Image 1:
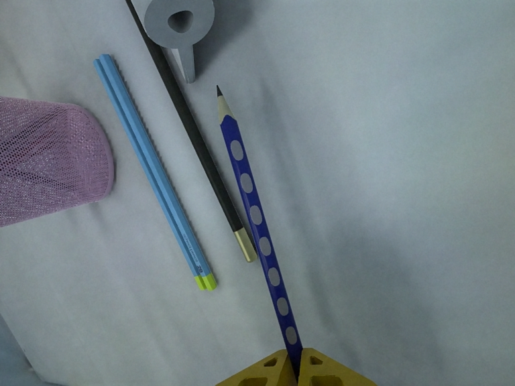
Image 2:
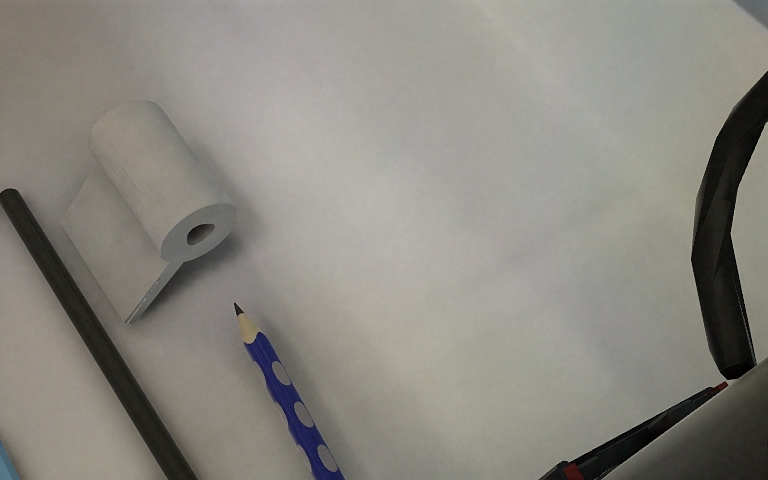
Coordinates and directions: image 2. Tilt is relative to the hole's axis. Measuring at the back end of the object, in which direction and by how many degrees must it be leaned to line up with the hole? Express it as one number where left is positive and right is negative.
-6°
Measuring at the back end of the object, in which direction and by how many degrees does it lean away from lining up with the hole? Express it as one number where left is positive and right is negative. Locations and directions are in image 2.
+6°
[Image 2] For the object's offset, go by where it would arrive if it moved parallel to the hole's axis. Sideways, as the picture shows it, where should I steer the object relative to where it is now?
Further right
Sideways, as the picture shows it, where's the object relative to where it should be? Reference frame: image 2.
Too far left
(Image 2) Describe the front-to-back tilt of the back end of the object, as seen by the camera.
Leaning toward the camera
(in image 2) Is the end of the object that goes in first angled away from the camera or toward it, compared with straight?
away
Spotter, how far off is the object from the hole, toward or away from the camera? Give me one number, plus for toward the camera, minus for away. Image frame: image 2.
-8 mm
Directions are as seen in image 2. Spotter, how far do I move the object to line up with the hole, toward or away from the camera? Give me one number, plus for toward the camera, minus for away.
+8 mm
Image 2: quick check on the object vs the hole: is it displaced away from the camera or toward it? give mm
away from the camera, 8 mm
